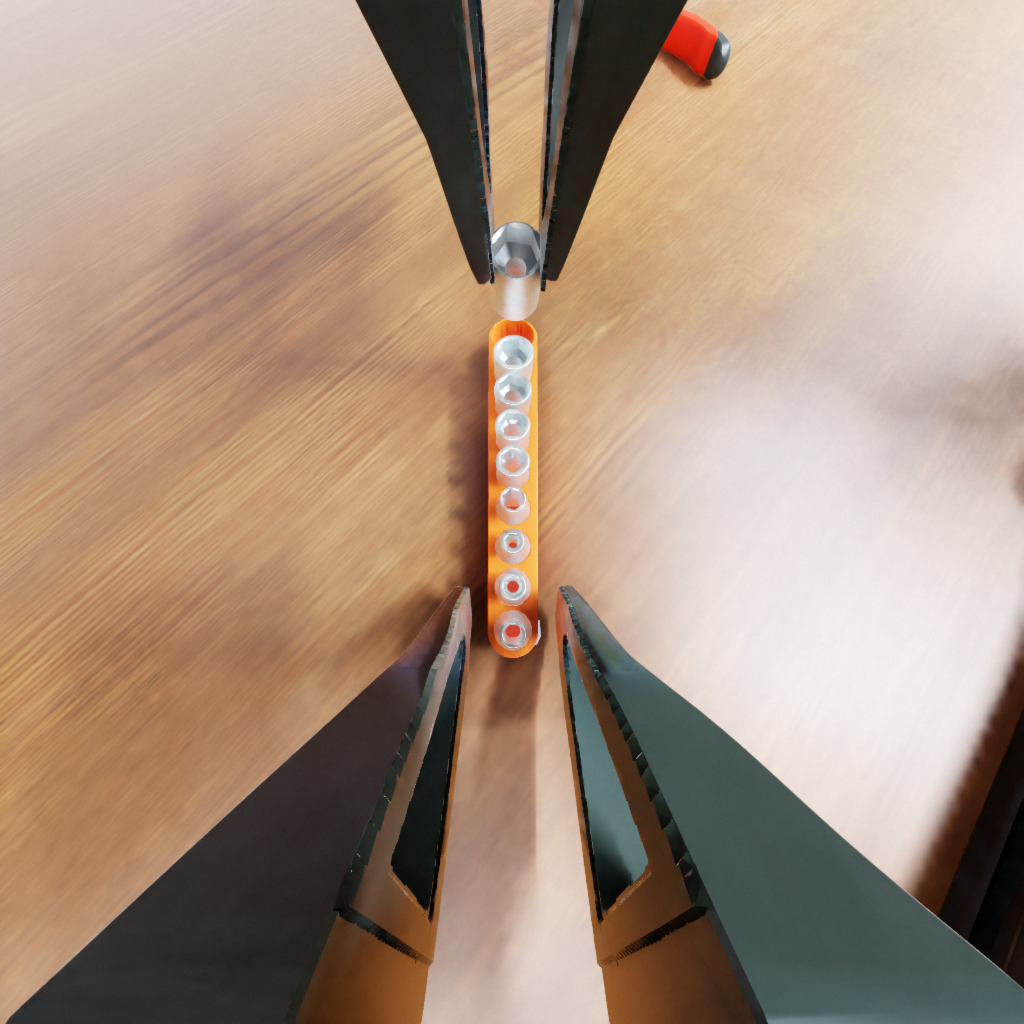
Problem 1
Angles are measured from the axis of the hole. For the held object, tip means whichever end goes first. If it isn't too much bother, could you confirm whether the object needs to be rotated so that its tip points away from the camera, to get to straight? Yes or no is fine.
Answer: No

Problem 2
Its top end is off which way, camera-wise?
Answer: Toward the camera.

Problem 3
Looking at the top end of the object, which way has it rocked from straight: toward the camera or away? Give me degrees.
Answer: Toward the camera, 17°
